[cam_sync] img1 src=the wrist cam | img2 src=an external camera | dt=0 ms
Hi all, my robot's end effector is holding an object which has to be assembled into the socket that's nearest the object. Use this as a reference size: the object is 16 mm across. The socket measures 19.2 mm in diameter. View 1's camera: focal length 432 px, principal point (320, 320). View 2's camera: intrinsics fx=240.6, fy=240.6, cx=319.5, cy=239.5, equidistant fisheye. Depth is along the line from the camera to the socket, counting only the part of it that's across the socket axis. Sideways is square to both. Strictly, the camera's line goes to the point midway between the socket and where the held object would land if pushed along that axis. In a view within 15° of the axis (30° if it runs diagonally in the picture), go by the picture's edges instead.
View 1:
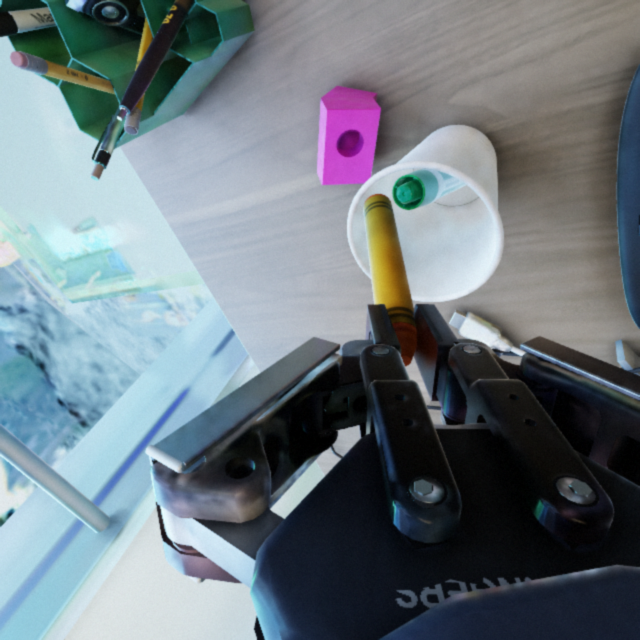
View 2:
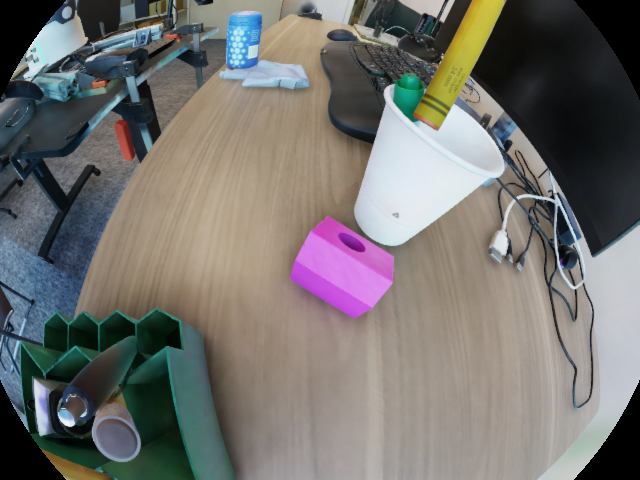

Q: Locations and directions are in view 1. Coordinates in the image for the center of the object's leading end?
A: (377, 206)
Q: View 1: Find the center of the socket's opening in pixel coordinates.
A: (350, 143)
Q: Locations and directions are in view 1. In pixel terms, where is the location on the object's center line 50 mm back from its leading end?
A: (386, 259)
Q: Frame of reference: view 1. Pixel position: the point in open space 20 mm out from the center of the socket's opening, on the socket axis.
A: (357, 156)
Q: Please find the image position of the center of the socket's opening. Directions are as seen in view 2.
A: (352, 242)
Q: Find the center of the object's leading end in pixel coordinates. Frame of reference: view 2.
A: (425, 123)
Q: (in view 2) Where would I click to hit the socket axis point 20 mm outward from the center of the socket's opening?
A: (369, 214)
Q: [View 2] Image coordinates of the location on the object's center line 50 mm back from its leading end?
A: (465, 48)
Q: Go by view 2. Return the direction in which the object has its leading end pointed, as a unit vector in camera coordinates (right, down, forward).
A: [-0.37, 0.72, 0.58]
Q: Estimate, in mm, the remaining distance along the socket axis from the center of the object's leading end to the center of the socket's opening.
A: 80.5 mm
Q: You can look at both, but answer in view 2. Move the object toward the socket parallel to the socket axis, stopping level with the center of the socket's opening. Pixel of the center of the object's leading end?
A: (352, 244)
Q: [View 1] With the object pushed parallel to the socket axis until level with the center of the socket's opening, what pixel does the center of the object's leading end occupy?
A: (345, 145)
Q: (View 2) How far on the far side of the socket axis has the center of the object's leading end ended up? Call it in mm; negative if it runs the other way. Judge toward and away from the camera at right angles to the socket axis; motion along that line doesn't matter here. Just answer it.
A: -3.0
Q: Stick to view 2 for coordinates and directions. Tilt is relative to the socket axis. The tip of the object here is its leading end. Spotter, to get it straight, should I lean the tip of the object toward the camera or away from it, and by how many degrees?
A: Toward the camera, 11°
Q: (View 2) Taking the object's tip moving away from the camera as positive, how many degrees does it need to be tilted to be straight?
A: -11°
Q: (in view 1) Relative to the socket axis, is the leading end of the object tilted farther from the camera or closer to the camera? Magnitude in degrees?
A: Farther, 6 degrees
